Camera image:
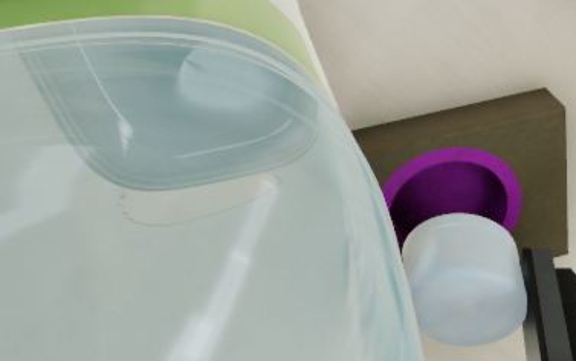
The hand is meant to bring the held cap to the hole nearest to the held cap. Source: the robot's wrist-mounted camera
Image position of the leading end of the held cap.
[459, 255]
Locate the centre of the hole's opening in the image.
[449, 213]
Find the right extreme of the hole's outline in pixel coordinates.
[506, 191]
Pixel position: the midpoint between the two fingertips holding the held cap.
[462, 287]
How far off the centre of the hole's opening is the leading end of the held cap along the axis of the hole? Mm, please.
12.5 mm
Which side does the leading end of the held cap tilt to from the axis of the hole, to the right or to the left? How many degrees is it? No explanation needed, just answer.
Right, 15 degrees
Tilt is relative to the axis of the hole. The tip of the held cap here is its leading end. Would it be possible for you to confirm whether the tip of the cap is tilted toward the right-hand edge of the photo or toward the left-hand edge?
It is tilted toward the right-hand edge.
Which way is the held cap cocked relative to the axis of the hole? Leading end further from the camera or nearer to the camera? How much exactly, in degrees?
Nearer, 3 degrees
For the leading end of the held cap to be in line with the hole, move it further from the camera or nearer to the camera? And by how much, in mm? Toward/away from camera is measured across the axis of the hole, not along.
Nearer, 5.6 mm
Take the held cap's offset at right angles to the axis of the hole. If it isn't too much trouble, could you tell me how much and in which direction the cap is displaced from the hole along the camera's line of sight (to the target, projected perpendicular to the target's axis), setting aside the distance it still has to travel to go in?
5.6 mm away from the camera
